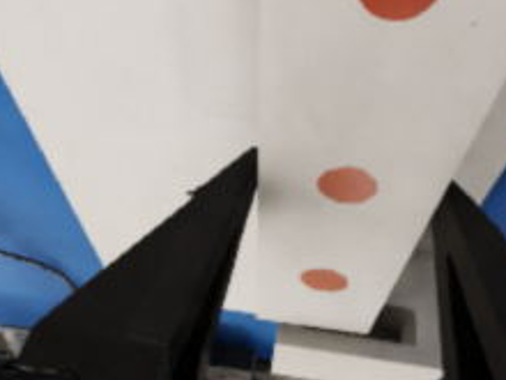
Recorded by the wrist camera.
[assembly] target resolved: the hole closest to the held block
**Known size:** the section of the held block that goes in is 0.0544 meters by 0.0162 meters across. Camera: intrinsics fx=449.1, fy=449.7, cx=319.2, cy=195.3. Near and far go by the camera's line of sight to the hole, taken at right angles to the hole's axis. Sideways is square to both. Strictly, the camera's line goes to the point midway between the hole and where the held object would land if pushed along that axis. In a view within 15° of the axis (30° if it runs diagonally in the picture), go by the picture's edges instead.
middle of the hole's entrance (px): (360, 318)
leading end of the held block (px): (313, 311)
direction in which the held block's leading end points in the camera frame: [-0.12, 0.61, 0.79]
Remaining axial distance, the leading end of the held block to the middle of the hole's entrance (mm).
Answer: Unclear at this size: about 0 to 19 mm. A closer look would settle it.
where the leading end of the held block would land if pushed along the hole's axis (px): (313, 313)
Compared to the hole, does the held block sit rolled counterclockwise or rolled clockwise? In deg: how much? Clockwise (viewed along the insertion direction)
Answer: counterclockwise, 1°
